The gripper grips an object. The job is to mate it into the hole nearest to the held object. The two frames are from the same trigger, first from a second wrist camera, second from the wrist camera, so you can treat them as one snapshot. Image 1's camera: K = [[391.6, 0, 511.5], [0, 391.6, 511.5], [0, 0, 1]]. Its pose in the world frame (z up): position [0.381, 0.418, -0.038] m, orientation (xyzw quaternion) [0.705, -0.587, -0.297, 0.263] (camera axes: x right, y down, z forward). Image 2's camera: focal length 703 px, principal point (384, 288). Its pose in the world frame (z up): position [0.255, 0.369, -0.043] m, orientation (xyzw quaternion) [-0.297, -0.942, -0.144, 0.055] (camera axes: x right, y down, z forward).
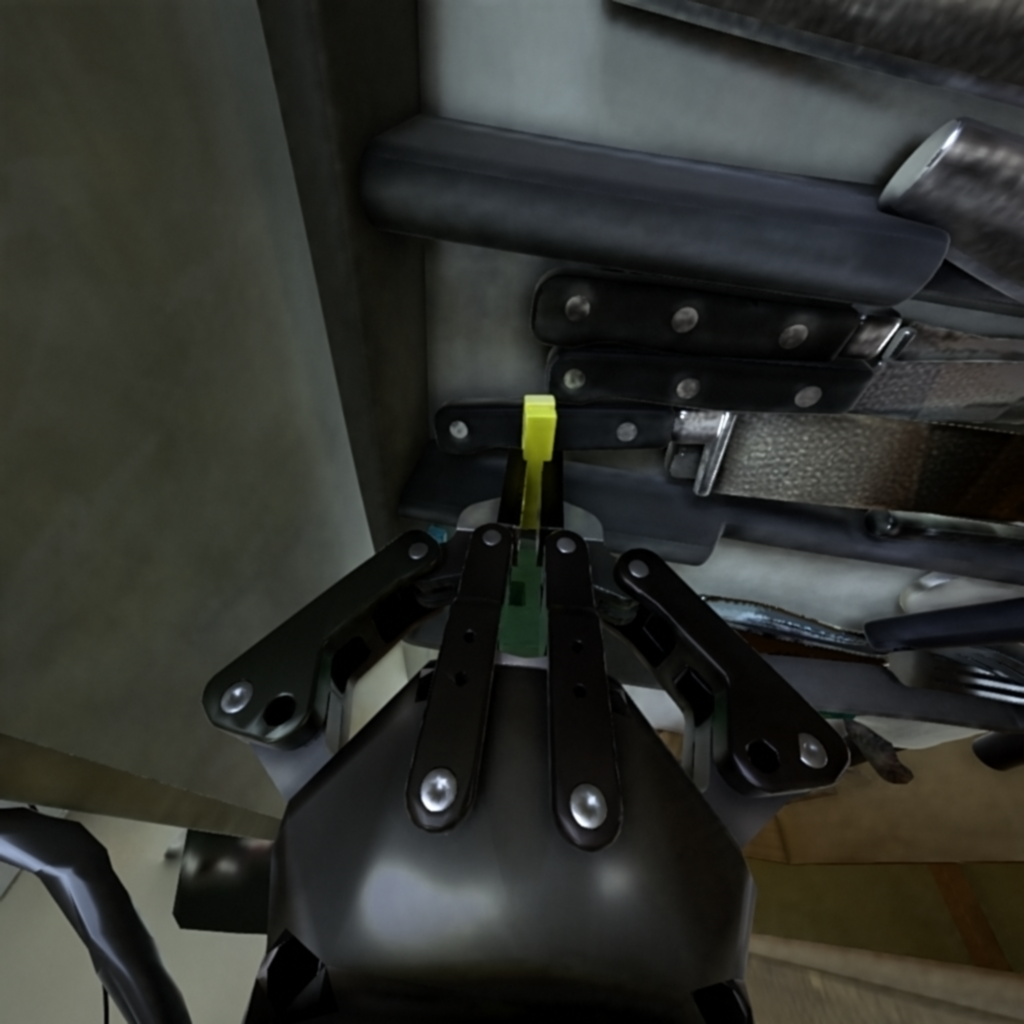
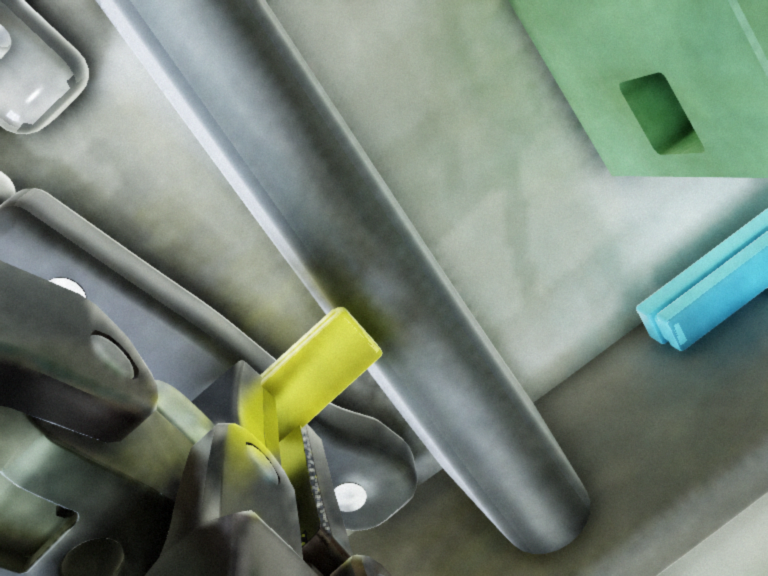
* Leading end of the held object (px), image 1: (530, 520)
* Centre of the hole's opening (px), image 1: (512, 592)
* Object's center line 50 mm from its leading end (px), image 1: (539, 423)
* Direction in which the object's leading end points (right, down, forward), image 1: [-0.02, 0.65, 0.76]
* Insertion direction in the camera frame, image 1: [-0.13, 0.67, 0.73]
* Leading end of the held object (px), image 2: (361, 326)
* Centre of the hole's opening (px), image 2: (659, 116)
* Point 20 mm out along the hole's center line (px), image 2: (559, 187)
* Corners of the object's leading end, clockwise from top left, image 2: (340, 301), (377, 343), (385, 353), (344, 308)
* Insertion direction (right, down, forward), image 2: [0.82, -0.58, 0.02]
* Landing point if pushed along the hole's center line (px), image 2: (660, 116)
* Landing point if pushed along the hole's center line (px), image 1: (512, 593)
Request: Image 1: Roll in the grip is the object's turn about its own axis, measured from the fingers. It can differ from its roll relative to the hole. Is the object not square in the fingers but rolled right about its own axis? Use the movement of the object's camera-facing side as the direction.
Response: Yes
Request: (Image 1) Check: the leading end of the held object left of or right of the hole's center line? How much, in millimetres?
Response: Right, 0.1 mm
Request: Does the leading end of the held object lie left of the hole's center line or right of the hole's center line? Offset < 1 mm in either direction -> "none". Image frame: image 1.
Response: none
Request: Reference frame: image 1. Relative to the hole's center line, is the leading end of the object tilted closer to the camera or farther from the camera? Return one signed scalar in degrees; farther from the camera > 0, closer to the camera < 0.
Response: 4
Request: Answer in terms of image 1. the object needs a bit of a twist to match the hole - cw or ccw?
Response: cw
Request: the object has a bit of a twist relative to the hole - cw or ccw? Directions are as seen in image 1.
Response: ccw
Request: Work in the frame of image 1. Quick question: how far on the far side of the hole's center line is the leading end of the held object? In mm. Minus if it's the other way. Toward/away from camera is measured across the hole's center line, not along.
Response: -0.3
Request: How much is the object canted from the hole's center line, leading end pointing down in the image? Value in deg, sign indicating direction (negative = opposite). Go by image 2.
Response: -7
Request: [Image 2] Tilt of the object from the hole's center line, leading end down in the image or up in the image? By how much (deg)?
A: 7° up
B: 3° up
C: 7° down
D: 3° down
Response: A
